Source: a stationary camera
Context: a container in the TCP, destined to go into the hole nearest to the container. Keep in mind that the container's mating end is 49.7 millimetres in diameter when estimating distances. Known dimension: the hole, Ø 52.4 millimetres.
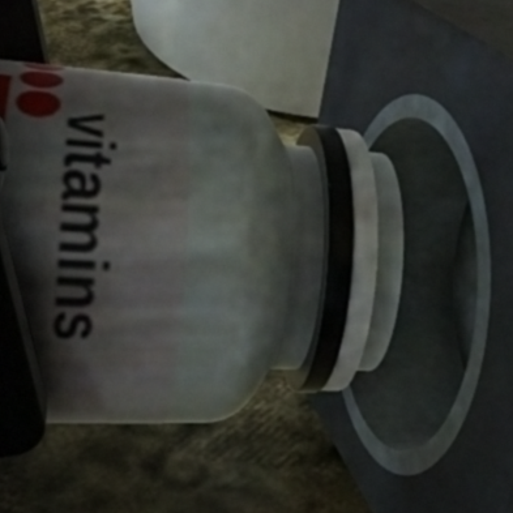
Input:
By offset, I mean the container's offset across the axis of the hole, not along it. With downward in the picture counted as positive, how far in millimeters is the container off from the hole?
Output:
-3 mm
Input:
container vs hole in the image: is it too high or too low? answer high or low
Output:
high
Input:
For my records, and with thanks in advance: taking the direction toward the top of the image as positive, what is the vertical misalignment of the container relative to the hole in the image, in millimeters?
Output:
+3 mm
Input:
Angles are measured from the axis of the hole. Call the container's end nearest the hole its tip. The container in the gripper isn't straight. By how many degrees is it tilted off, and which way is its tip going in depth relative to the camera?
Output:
8°, tip toward the camera
